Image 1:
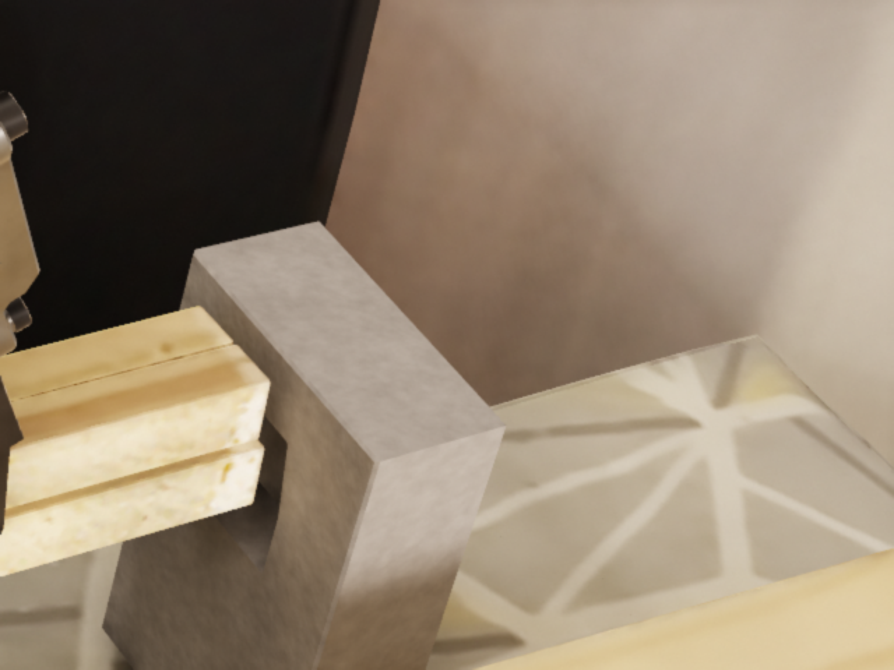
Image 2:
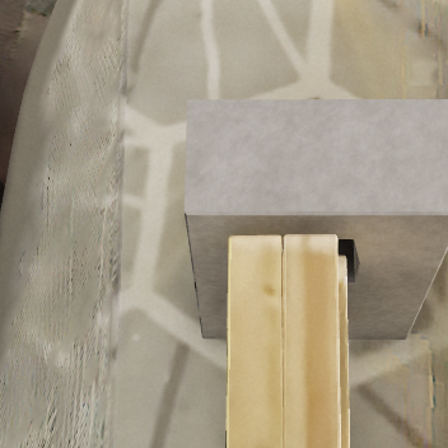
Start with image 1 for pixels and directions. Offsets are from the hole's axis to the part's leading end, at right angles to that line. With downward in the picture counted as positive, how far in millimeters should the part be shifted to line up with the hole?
+10.4 mm

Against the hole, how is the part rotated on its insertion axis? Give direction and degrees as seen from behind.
Anticlockwise 3°

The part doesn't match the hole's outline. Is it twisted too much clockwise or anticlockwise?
anticlockwise

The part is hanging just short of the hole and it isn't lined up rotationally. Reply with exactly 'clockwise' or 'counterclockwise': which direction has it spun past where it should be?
counterclockwise

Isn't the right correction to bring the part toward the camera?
No

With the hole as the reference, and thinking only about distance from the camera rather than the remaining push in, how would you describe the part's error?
Closer to the camera than the target

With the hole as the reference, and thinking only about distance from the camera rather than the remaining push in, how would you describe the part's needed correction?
Further from the camera
